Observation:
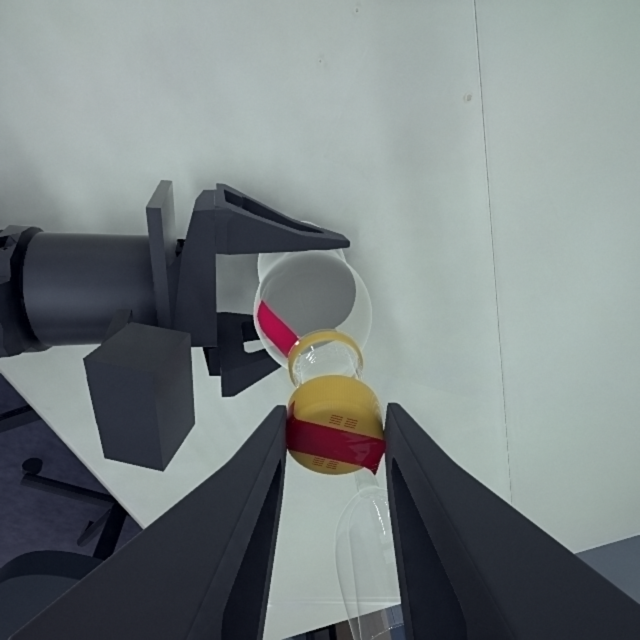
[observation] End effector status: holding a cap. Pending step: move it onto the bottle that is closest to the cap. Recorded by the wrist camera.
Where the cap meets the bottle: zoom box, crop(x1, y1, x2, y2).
crop(230, 240, 460, 470)
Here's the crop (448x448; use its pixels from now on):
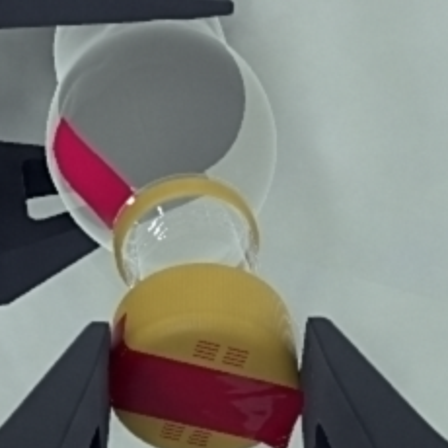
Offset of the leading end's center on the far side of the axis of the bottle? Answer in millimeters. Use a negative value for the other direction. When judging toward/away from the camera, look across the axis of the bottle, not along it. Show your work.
Leading end at (202, 335), bottle at (197, 286)
Gap along the axis ≈ 23.4 mm
Pushed straight on, it lands at (183, 251)
Its miss has a component of 36.9 px closer to the camera
Scale that way ≈ 4.09 px/mm
Offset = 36.9 / 4.09 = 9.0 mm
Final answer: -9.0
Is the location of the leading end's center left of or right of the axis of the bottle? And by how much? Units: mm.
left, 1.0 mm
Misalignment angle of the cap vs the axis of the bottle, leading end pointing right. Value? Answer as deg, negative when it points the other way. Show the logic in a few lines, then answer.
Leading end at (202, 335)
10 mm back along its center line: (202, 381)
If it were straight, that would be at (211, 381)
The difference has a component of 9.2 px left
At about 6.58 px/mm, that's 9.2 / 6.58 = 1.4 mm
Its back end leans asin(1.4 / 10) = 8° that way, so its leading end points right
Final answer: 8
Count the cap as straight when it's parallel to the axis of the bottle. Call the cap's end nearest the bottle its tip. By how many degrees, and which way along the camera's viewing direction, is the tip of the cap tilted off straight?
2° away from the camera
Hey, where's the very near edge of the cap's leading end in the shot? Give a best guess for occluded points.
(186, 263)
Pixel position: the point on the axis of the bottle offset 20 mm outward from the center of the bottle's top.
(213, 359)
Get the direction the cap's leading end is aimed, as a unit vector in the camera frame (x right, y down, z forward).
[0.02, -0.48, 0.88]
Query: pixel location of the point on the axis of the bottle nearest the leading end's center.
(216, 373)
